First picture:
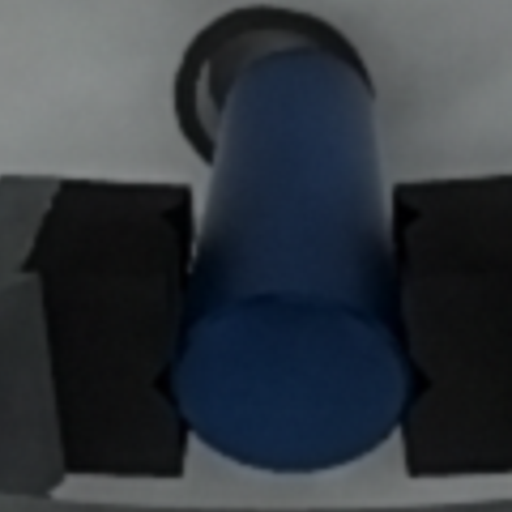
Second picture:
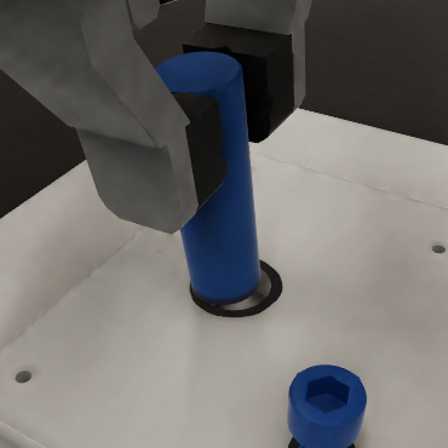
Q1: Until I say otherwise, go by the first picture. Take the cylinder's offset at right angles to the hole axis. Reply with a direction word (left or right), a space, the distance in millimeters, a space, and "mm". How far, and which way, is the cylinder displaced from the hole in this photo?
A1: right 3 mm
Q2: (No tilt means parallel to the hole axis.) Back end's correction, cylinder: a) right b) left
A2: b
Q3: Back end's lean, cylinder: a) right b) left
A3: a
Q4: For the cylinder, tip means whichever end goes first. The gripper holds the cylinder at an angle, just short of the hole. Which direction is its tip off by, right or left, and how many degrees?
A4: Left, 4 degrees
